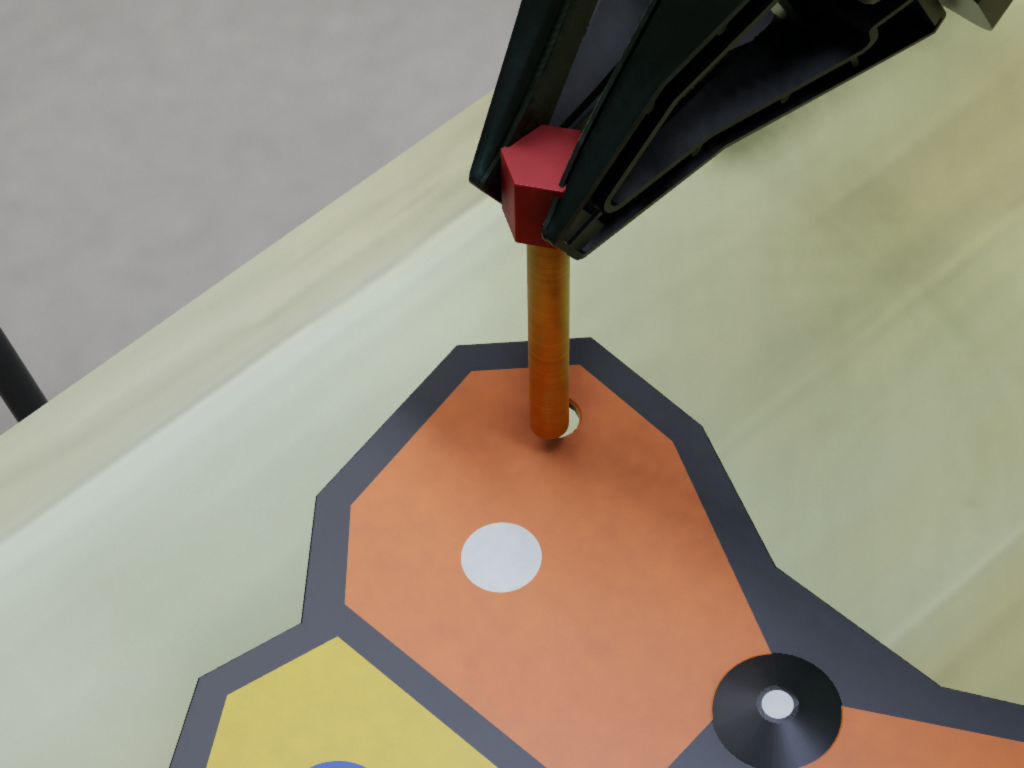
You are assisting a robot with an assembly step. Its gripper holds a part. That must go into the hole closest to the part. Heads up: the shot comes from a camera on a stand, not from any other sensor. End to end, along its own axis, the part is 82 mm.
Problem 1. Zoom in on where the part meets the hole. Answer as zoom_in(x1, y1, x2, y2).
zoom_in(470, 340, 650, 520)
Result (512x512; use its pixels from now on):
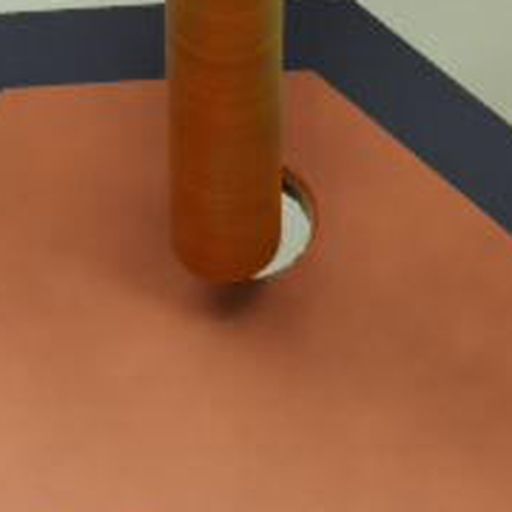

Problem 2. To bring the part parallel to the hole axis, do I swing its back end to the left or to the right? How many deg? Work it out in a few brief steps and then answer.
Bottom at (225, 248)
20 mm back along its center line: (224, 81)
If it were straight, that would be at (218, 87)
The difference has a component of 6.2 px to the right
At about 14.5 px/mm, that's 6.2 / 14.5 = 0.4 mm
Its back end leans asin(0.4 / 20) = 1° that way, so its bottom points to the left
Final answer: left, 1 deg

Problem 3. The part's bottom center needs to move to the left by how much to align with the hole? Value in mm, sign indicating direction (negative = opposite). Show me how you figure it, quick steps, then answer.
Bottom at (225, 248), hole at (245, 219)
Gap along the axis ≈ 3.7 mm
Pushed straight in, it lands at (226, 277)
Its miss has a component of 21.6 px to the left
Scale that way ≈ 13.88 px/mm
Offset = 21.6 / 13.88 = 1.6 mm
Final answer: -1.6

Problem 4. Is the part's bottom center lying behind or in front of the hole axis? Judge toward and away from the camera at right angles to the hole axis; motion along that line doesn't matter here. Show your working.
Bottom at (225, 248), hole at (245, 219)
Gap along the axis ≈ 3.7 mm
Pushed straight in, it lands at (226, 277)
Its miss has a component of 57.3 px toward the viewer
Scale that way ≈ 11.54 px/mm
Offset = 57.3 / 11.54 = 5.0 mm
Final answer: in front

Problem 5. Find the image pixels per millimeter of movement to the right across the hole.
13.8

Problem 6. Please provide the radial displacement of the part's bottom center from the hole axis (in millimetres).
5.2 mm
